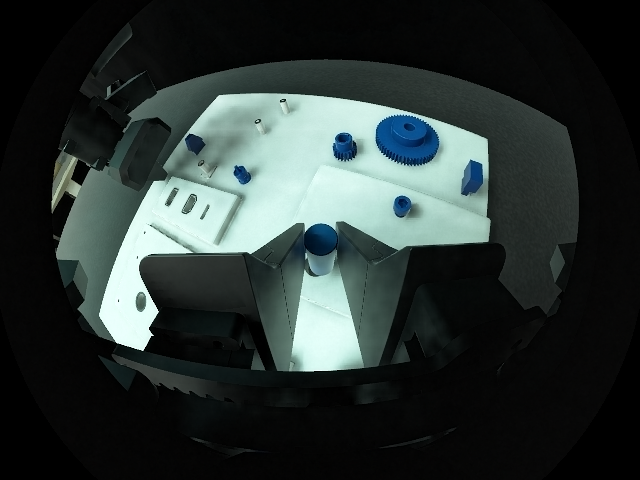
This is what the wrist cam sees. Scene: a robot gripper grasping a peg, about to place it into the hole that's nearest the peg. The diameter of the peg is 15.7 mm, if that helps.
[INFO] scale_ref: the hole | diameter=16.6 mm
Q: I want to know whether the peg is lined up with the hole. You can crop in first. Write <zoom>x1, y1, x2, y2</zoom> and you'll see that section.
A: <zoom>270, 220, 370, 320</zoom>
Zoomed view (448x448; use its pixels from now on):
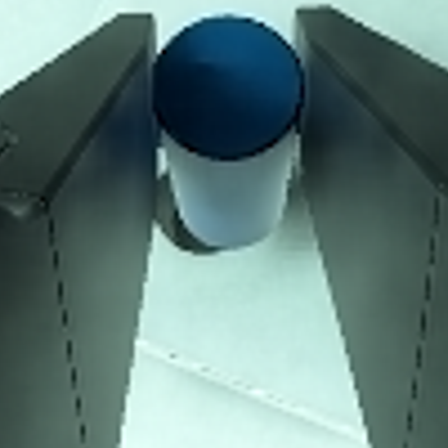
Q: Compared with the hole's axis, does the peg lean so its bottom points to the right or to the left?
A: left
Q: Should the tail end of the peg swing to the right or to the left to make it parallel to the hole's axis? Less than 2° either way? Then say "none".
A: left
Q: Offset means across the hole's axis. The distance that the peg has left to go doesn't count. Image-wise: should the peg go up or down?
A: Up
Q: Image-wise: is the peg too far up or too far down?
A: Too far down
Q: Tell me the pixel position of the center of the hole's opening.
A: (206, 200)
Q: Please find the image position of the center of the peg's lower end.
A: (231, 197)
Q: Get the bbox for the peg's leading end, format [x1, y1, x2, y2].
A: [177, 146, 284, 250]
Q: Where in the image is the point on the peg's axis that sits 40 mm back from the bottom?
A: (228, 112)
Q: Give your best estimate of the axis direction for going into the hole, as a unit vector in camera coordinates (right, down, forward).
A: [0.17, 0.32, 0.93]
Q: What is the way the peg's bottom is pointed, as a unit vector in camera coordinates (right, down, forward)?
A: [0.01, 0.33, 0.94]
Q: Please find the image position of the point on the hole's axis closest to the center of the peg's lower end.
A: (196, 189)
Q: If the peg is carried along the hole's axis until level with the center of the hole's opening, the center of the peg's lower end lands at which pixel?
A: (239, 209)
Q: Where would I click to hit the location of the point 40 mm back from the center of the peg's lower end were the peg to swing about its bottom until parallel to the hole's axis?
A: (173, 116)
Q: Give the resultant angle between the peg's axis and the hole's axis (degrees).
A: 9°
